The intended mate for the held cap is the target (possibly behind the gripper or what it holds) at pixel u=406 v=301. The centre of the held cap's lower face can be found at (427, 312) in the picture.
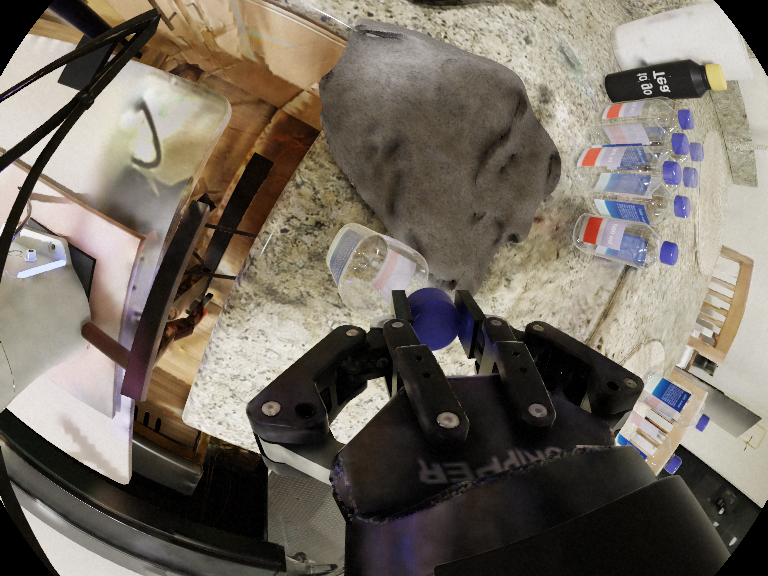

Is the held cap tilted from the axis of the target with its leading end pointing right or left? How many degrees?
12 deg right
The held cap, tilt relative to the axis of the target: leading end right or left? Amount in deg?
12 deg right
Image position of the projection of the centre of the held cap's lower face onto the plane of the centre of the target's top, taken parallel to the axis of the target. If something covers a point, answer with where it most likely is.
(418, 304)
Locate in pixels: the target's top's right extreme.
(426, 299)
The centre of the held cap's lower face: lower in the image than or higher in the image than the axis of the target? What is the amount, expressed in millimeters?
2.8 mm lower
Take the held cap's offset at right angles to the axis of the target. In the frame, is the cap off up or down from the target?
down
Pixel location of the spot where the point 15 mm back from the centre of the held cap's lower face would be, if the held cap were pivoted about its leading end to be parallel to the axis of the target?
(438, 322)
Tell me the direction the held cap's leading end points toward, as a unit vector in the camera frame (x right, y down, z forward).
[-0.05, -0.38, 0.92]
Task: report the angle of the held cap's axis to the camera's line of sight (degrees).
29
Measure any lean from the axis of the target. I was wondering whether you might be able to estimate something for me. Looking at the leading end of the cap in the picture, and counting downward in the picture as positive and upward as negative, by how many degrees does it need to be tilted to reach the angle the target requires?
+5°
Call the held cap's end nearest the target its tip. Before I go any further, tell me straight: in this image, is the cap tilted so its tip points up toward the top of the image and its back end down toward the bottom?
Yes
